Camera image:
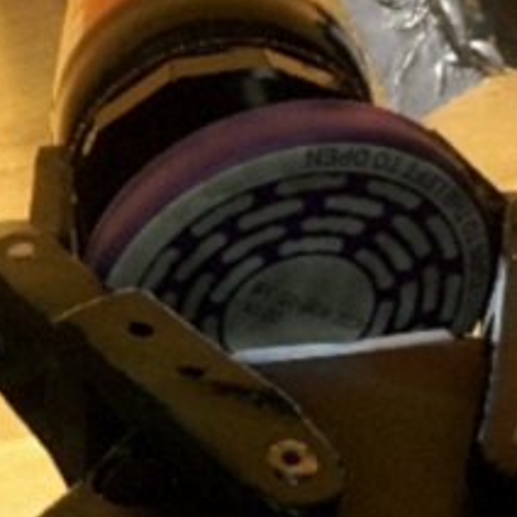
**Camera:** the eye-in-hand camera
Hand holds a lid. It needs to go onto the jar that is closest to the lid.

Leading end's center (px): [288, 286]
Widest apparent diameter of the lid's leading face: 414 px
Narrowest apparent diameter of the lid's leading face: 311 px
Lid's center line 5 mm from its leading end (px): [295, 306]
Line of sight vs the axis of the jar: 35.5°
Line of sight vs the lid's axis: 41.7°
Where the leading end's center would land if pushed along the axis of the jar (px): [271, 221]

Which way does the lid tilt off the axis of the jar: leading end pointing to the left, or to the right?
Left

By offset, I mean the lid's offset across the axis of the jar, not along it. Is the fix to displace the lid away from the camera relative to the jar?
No

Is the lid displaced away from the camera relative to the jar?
Yes
